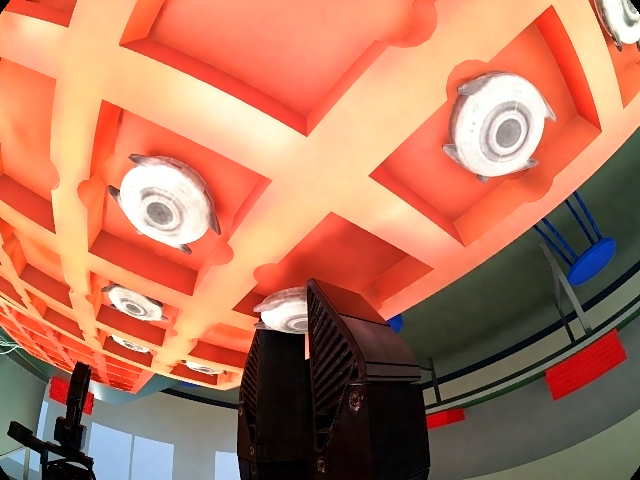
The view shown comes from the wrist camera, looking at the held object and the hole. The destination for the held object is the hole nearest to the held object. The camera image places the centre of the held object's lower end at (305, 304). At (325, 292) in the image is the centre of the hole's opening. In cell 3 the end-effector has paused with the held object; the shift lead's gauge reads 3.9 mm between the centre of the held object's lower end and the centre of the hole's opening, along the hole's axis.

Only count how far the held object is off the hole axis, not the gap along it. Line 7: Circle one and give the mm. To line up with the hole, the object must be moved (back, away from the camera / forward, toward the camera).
Forward, toward the camera, 3.4 mm

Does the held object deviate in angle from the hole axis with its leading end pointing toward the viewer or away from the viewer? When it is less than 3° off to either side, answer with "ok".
toward

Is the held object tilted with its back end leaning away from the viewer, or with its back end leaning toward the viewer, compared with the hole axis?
away

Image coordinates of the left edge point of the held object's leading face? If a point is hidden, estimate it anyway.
(262, 306)

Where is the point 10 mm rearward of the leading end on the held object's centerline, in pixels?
(306, 324)

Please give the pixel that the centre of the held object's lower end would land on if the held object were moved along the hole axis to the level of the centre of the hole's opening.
(305, 297)
